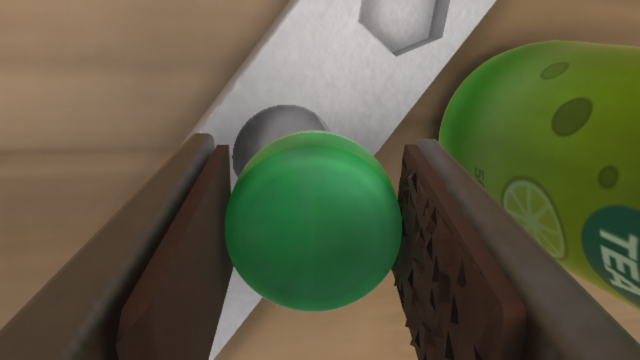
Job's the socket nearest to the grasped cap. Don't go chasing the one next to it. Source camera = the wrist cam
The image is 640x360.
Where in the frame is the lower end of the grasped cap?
(313, 205)
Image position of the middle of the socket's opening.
(285, 157)
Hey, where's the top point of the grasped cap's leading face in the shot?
(313, 129)
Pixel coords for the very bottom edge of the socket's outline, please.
(286, 207)
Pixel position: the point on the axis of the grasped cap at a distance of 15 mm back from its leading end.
(313, 235)
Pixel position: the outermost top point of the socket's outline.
(284, 104)
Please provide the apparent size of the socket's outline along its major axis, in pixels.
106 px
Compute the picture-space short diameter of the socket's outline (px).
101 px
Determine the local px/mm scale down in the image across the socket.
3.4
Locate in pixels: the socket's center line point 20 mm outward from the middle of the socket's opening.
(300, 175)
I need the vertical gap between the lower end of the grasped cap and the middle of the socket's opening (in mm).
50.7 mm
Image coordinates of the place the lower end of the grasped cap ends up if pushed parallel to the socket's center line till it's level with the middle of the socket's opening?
(272, 149)
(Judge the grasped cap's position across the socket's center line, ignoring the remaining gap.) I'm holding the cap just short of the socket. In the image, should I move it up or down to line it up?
down
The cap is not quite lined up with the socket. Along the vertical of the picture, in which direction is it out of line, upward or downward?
Upward
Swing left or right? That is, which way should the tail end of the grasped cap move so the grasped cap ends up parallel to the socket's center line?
right
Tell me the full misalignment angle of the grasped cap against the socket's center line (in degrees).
13.6 degrees
